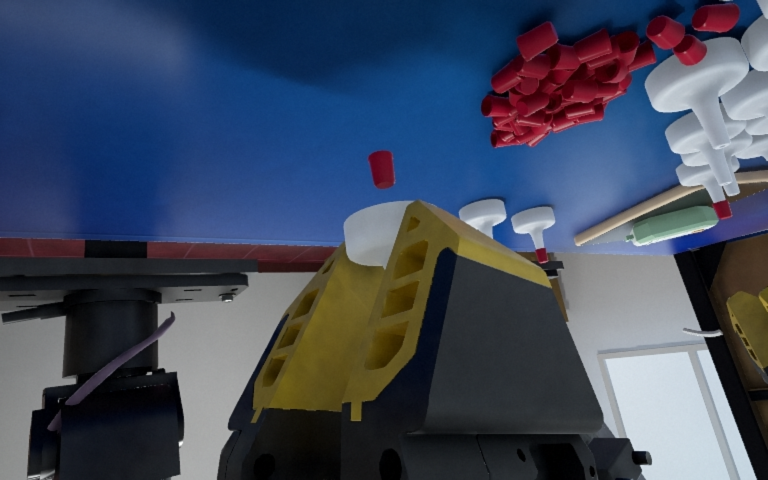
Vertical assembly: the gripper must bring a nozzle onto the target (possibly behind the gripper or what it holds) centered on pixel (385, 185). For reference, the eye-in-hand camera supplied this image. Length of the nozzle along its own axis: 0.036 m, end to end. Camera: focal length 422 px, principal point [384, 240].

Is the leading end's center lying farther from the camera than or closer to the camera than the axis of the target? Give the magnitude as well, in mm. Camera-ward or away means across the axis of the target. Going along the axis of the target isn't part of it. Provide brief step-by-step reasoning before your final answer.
Leading end at [392, 220], target at [385, 185]
Gap along the axis ≈ 10.7 mm
Pushed straight on, it lands at [387, 190]
Its miss has a component of 5.2 px farther from the camera
Scale that way ≈ 1.17 px/mm
Offset = 5.2 / 1.17 = 4.4 mm
So: farther, 4.4 mm
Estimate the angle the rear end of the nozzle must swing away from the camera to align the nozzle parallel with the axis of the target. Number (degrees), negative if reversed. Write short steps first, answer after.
If it were straight, the nozzle would be seen about 72° from end-on
It's seen about 70° from end-on
Its rear end leans 72 - 70 = 2° closer to the camera, so its leading end points farther from the camera
So: 2
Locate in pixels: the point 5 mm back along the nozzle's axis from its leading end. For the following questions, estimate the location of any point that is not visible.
[394, 234]
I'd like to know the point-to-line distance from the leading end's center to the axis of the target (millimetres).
4.5 mm
